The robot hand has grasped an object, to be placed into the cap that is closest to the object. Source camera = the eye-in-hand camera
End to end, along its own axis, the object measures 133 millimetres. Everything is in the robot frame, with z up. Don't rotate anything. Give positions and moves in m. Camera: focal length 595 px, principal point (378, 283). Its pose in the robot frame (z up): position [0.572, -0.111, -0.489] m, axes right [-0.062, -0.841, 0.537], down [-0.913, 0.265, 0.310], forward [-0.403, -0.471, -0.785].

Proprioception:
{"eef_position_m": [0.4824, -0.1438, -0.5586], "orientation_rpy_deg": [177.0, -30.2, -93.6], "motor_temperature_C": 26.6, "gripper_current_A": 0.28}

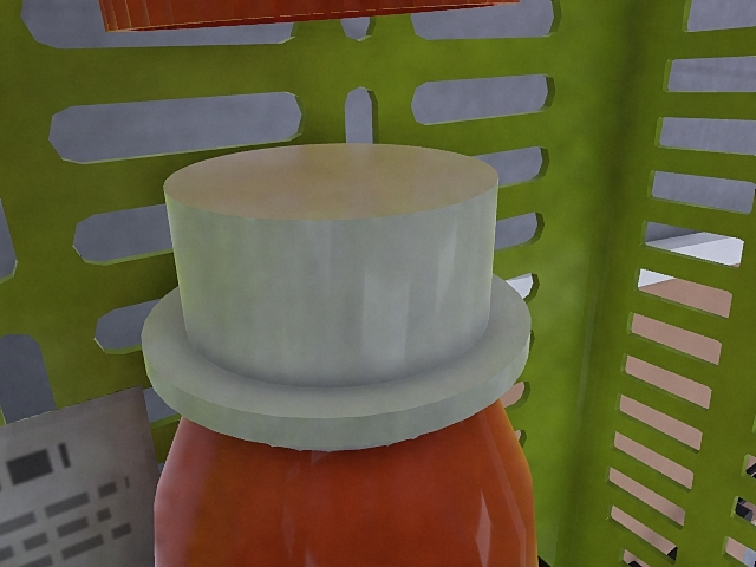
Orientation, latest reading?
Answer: [177.0, -30.2, -93.6]
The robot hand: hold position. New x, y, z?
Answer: [0.4824, -0.1438, -0.5586]
